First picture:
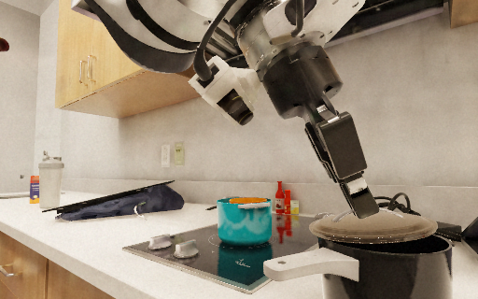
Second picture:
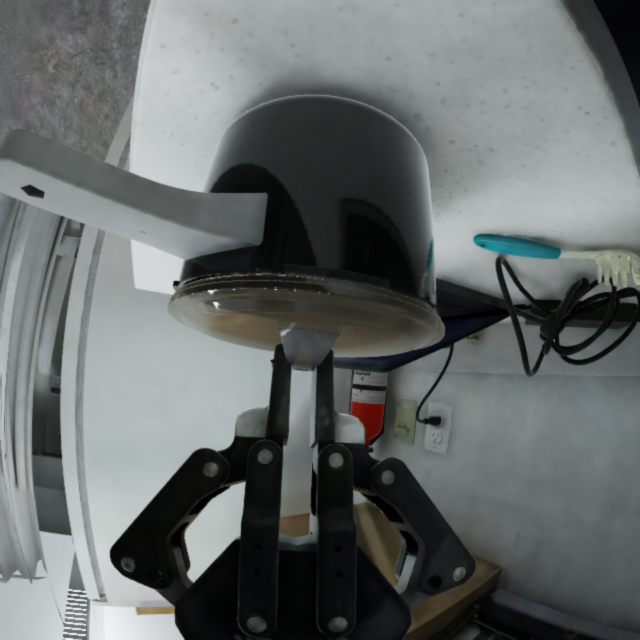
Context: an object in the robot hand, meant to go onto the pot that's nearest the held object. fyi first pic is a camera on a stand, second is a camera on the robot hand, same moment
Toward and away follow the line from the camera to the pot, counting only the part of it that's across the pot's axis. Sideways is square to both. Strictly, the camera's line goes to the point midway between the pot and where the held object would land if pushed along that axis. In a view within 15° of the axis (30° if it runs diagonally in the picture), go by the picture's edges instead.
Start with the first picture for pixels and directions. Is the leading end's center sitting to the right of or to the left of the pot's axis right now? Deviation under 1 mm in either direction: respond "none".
left
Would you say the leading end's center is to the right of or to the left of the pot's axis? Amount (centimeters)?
left, 0.83 cm
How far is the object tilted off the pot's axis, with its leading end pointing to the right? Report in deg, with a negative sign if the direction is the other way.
6
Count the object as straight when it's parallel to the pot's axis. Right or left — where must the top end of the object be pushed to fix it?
It must be pushed to the right.
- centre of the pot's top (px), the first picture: (377, 235)
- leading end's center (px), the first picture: (367, 227)
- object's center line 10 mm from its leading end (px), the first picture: (366, 217)
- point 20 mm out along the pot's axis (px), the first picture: (376, 215)
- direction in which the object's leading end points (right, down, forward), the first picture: [0.11, 0.99, -0.10]
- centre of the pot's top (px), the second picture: (306, 308)
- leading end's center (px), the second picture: (305, 322)
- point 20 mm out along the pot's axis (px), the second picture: (301, 352)
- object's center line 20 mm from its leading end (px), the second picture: (301, 369)
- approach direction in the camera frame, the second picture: [0.09, -0.99, 0.13]
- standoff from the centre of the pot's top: 0.72 cm
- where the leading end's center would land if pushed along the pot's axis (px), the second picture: (307, 305)
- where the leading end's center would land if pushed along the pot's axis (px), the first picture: (368, 235)
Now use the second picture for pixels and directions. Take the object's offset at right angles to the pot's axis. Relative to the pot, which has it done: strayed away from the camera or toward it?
toward
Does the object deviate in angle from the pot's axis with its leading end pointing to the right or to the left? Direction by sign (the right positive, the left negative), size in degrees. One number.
0
